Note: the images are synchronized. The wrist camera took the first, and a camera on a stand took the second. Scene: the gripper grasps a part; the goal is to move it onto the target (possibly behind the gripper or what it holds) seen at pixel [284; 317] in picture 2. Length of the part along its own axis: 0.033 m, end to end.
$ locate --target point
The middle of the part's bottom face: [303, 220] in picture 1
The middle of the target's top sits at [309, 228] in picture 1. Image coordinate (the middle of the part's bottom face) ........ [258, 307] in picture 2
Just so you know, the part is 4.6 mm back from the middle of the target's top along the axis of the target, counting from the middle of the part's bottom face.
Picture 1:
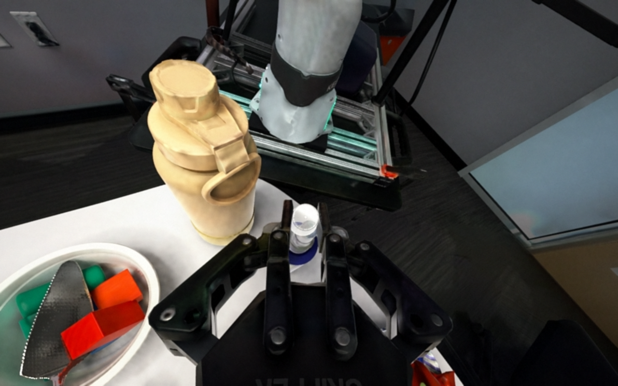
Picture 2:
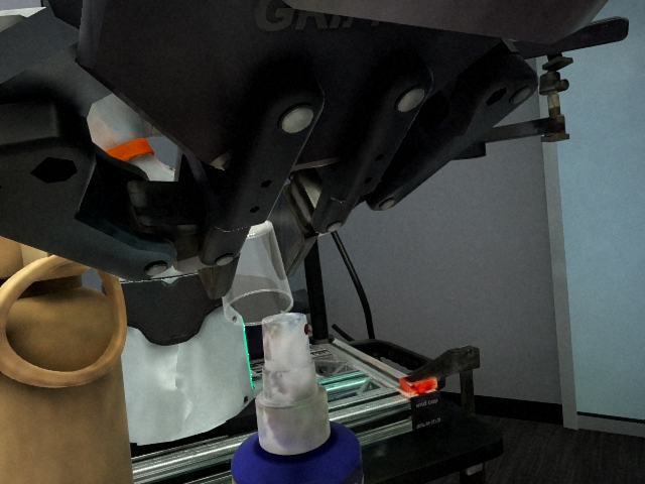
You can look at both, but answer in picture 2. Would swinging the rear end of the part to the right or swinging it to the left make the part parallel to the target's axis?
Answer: Right
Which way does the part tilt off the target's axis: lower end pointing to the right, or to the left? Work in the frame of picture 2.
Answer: Right
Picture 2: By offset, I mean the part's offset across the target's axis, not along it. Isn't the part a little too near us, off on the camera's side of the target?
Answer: No
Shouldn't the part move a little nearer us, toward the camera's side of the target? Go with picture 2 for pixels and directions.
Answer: Yes
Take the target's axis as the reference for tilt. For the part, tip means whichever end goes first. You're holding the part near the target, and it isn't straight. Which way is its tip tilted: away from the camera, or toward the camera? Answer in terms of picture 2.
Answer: away
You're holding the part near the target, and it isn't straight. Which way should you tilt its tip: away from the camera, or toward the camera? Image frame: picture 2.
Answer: toward
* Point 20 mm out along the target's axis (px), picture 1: [316, 221]
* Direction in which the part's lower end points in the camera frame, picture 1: [-0.09, 0.22, 0.97]
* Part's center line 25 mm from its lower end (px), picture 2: [247, 247]
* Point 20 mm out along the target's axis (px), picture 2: [279, 266]
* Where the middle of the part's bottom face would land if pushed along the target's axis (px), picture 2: [260, 318]
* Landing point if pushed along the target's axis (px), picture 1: [301, 222]
